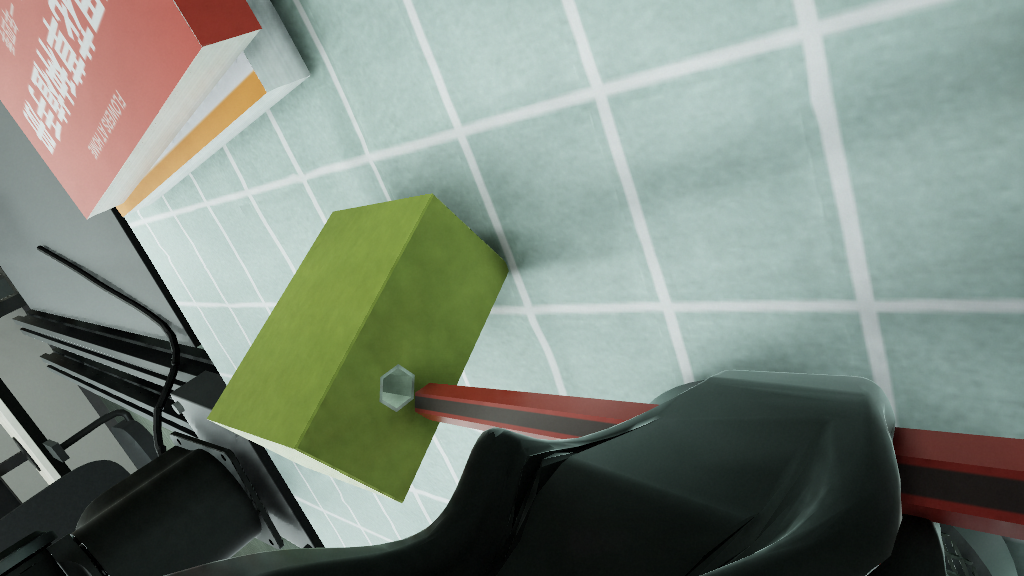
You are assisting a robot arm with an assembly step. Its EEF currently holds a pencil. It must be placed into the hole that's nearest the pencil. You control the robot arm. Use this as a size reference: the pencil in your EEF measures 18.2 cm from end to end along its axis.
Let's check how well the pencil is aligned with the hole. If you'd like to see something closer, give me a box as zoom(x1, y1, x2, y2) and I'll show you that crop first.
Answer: zoom(340, 290, 560, 510)
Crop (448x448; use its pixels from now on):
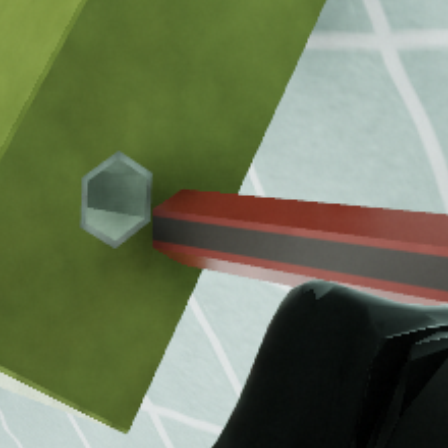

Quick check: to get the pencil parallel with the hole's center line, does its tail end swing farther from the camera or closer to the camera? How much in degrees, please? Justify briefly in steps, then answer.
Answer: If it were straight, the pencil would be seen about 39° from end-on
It's seen about 26° from end-on
Its tail end leans 39 - 26 = 13° closer to the camera, so its leading end points farther from the camera
Final answer: 13 deg farther

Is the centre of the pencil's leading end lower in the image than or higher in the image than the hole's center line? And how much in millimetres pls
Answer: 1.6 mm lower

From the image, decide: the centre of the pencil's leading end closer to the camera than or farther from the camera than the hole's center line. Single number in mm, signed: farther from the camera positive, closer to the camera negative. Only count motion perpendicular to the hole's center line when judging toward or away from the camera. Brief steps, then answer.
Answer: Leading end at (182, 226), hole at (117, 199)
Gap along the axis ≈ 3.5 mm
Pushed straight in, it lands at (162, 223)
Its miss has a component of 49.1 px farther from the camera
Scale that way ≈ 7.53 px/mm
Offset = 49.1 / 7.53 = 6.5 mm
Final answer: 6.5

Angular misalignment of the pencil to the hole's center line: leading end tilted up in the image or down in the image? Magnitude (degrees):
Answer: 1 deg down
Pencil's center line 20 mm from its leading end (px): (274, 240)
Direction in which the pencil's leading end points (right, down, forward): [-0.54, 0.08, 0.84]
